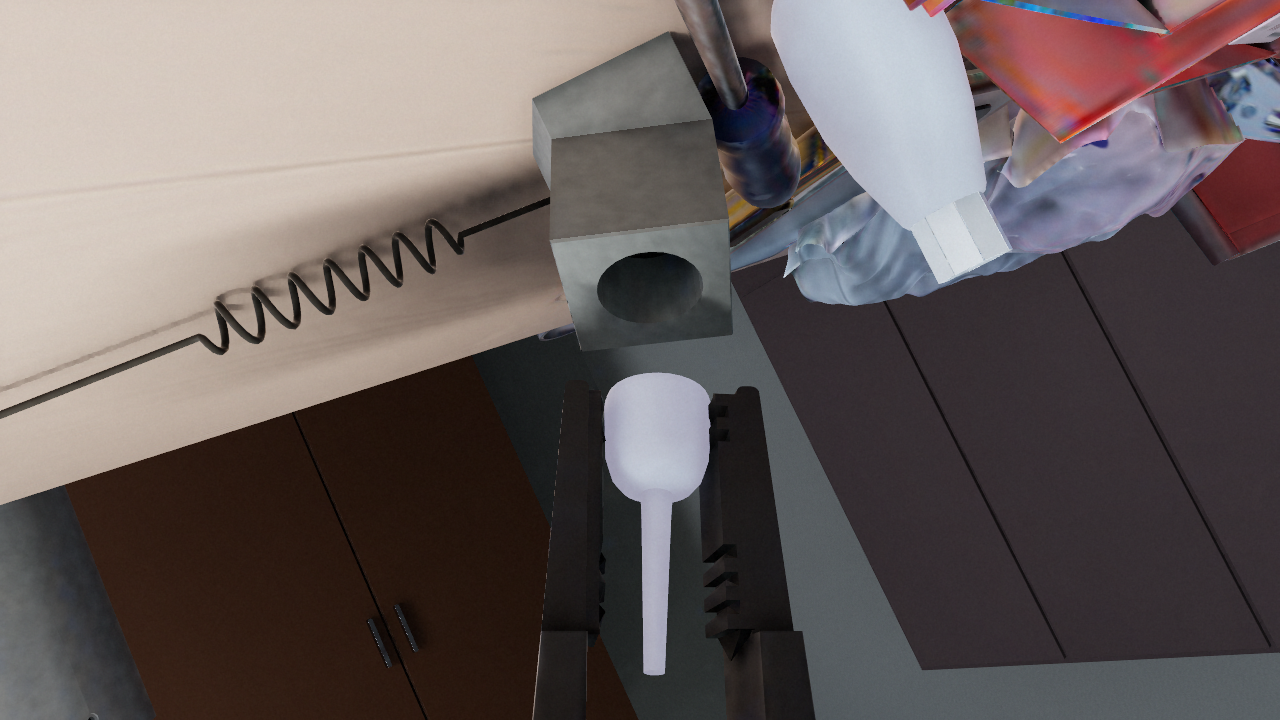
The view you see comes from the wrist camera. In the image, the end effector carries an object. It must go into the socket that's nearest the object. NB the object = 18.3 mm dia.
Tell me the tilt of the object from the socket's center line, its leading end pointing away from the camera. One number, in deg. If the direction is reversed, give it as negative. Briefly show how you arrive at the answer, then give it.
Leading end at (657, 400)
30 mm back along its center line: (655, 569)
If it were straight, that would be at (670, 566)
The difference has a component of 2.5 px away from the camera
At about 2.58 px/mm, that's 2.5 / 2.58 = 1.0 mm
Its back end leans asin(1.0 / 30) = 2° that way, so its leading end points toward the camera
=> -2
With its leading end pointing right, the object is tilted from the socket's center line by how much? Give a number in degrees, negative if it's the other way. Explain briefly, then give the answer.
Leading end at (657, 400)
30 mm back along its center line: (655, 569)
If it were straight, that would be at (670, 566)
The difference has a component of 15.5 px left
At about 6.62 px/mm, that's 15.5 / 6.62 = 2.3 mm
Its back end leans asin(2.3 / 30) = 4° that way, so its leading end points right
=> 4
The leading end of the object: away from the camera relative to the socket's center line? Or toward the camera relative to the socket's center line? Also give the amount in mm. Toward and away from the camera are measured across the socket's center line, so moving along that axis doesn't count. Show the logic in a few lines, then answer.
Leading end at (657, 400), socket at (650, 289)
Gap along the axis ≈ 18.4 mm
Pushed straight in, it lands at (651, 318)
Its miss has a component of 29.4 px away from the camera
Scale that way ≈ 3.58 px/mm
Offset = 29.4 / 3.58 = 8.2 mm
=> away, 8.2 mm
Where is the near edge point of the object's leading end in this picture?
(655, 371)
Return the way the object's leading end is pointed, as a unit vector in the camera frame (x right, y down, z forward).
[0.02, -0.82, 0.57]
